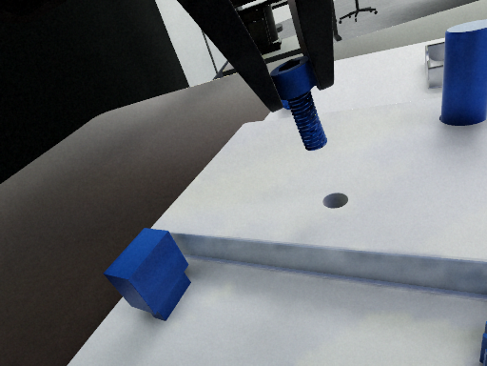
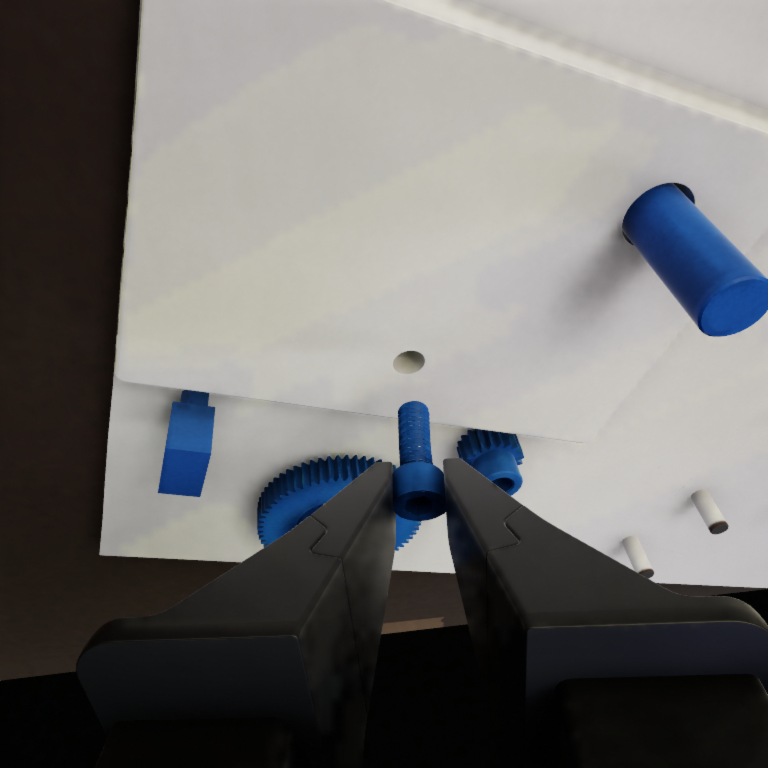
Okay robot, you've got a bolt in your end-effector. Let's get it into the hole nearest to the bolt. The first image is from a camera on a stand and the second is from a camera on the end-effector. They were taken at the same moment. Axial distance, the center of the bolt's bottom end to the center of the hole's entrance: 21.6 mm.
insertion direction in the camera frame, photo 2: [-0.13, -0.70, 0.70]
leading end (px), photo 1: (316, 145)
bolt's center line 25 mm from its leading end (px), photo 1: (291, 75)
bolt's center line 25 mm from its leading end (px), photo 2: (418, 495)
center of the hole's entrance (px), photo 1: (335, 200)
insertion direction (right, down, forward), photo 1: [0.30, 0.81, 0.50]
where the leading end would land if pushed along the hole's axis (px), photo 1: (326, 195)
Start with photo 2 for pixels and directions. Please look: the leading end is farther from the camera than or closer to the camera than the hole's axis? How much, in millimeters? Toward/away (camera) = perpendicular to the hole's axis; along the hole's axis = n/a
closer, 4 mm
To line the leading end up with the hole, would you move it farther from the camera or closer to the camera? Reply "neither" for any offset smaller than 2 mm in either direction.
farther
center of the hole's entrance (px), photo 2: (408, 363)
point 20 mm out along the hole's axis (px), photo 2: (421, 415)
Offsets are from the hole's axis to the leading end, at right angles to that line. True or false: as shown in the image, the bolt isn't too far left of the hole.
False
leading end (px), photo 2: (413, 411)
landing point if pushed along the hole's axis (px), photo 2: (400, 354)
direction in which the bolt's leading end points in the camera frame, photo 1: [0.41, 0.77, 0.49]
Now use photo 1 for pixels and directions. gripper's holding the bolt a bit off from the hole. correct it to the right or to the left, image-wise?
to the right
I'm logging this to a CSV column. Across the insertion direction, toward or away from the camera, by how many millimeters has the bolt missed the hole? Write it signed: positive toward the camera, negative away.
-4
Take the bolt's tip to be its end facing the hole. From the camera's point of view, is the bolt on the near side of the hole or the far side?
The far side.
